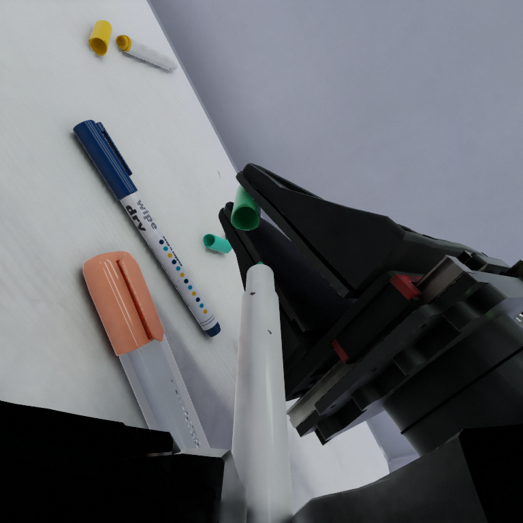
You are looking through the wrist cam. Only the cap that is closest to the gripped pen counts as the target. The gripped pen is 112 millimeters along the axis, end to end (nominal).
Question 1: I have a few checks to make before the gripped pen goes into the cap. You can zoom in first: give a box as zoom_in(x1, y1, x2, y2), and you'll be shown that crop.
zoom_in(210, 200, 400, 390)
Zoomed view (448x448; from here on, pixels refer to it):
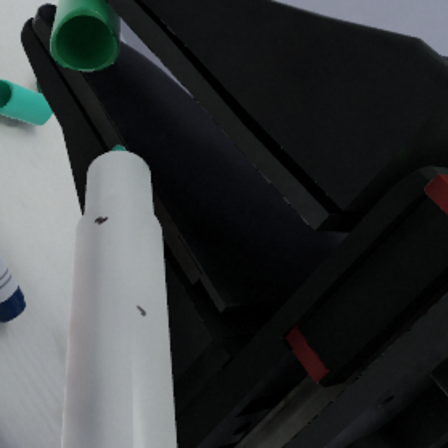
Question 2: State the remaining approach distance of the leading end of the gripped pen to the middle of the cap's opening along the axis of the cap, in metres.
0.019 m
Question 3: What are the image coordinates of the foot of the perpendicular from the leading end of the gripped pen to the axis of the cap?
(79, 97)
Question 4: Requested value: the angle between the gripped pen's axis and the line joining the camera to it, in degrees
36.9°
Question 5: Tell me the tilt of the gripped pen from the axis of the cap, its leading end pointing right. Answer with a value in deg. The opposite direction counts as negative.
-0.7
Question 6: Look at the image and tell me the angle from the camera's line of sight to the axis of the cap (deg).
24.5°
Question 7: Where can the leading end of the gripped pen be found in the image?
(118, 147)
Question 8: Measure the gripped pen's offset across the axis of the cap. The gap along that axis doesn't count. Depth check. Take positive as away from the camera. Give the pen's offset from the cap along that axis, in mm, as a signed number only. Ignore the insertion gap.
+8
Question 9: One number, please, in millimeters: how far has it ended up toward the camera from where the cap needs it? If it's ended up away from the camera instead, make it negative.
-8 mm
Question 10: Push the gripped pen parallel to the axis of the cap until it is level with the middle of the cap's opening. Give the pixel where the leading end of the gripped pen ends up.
(119, 89)
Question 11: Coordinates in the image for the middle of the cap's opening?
(84, 43)
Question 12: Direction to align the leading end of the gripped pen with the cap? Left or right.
left
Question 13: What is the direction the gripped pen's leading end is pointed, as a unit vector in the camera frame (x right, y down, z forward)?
[-0.01, -0.60, 0.80]
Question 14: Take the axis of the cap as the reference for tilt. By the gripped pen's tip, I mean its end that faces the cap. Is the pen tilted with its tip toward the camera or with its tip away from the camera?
It's tilted 4.7° with its tip toward the camera.
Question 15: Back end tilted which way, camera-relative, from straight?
Away from the camera.
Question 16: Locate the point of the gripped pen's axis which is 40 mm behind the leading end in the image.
(119, 359)
